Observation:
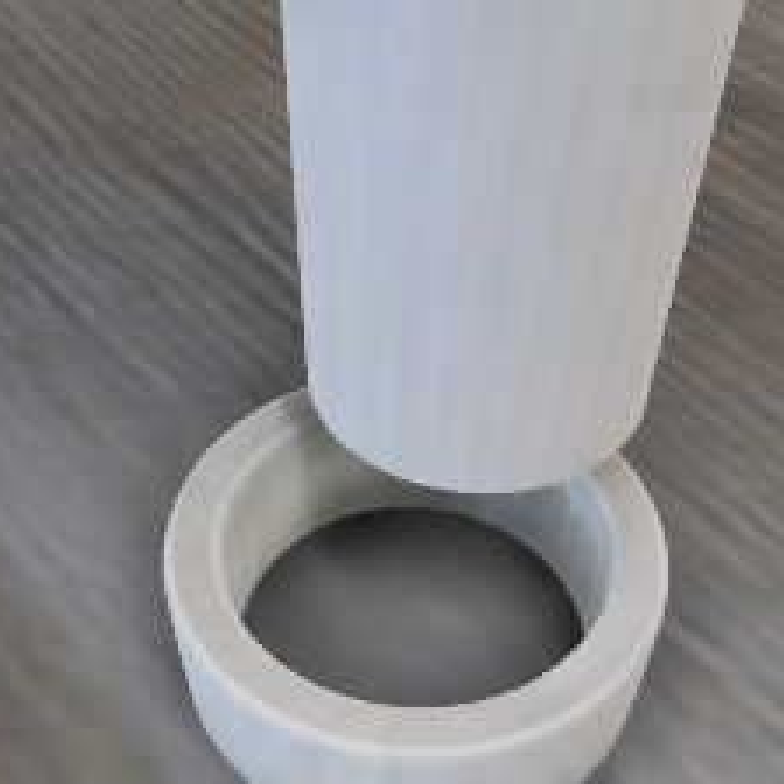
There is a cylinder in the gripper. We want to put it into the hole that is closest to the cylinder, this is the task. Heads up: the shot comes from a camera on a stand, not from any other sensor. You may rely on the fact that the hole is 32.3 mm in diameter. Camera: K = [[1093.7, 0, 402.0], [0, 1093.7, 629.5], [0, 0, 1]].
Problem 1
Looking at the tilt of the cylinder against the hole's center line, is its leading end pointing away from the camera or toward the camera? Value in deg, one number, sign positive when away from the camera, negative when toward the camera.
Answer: -2
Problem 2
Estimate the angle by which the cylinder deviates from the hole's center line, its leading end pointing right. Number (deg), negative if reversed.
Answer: 0
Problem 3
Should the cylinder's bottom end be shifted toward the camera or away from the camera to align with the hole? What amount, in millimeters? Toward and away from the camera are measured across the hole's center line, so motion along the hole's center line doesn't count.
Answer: toward, 15.9 mm
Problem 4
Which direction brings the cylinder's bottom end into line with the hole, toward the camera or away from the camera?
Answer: toward
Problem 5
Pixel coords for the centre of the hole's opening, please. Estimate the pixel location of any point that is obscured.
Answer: [416, 535]
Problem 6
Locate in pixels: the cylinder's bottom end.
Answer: [477, 372]
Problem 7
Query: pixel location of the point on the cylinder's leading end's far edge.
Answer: [482, 271]
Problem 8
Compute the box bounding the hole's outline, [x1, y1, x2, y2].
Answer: [214, 397, 617, 704]
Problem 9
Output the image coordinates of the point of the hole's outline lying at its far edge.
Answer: [428, 396]
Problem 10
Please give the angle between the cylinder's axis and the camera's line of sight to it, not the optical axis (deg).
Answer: 51 deg
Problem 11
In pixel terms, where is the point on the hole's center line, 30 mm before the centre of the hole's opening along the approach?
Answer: [430, 215]
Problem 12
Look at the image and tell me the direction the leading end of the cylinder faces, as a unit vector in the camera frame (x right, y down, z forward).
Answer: [-0.02, 0.60, 0.80]
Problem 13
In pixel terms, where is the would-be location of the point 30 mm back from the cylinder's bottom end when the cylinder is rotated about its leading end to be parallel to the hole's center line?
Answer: [510, 23]
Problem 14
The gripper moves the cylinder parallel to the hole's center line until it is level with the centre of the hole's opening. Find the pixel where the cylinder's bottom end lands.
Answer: [474, 406]
